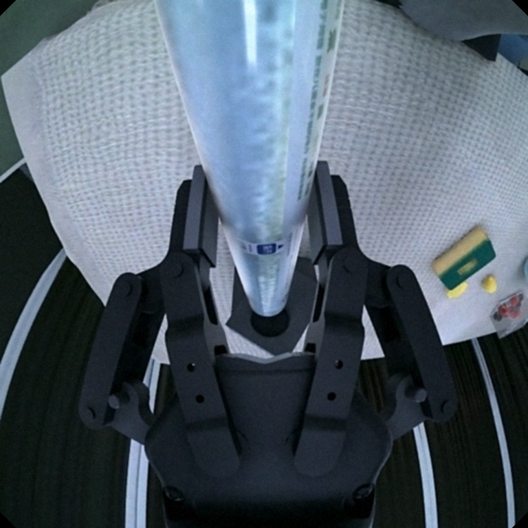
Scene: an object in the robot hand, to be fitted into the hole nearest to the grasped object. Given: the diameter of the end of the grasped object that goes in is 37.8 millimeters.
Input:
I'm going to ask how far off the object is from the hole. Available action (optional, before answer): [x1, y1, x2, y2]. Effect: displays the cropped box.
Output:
[190, 250, 330, 390]
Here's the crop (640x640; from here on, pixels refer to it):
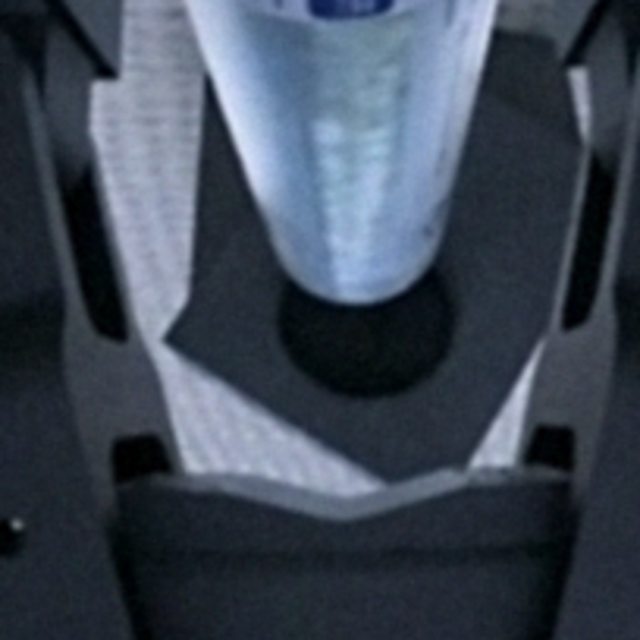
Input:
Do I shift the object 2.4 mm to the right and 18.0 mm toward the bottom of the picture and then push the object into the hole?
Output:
Yes. It's already straight, so go ahead.
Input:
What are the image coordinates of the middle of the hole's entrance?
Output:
(367, 305)
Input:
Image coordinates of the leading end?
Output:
(355, 218)
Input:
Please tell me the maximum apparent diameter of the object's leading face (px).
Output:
174 px
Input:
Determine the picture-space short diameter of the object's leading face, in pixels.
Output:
167 px
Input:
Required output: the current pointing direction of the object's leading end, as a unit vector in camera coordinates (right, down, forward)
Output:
[0.03, 0.38, 0.92]
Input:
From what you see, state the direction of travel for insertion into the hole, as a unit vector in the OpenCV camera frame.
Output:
[0.01, 0.39, 0.92]
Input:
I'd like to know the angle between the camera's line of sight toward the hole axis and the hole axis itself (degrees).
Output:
11°
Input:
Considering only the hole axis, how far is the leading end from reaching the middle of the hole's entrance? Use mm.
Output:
Can't tell exactly from nearly end-on: probably 0 to 23 mm. A look from the side would help.
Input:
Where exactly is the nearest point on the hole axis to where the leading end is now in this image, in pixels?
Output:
(367, 300)
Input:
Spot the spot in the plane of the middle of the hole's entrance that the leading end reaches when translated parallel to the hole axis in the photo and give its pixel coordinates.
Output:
(355, 224)
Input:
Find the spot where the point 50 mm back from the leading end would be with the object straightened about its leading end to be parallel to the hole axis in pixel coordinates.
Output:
(358, 142)
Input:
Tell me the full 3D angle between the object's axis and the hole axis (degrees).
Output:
1°
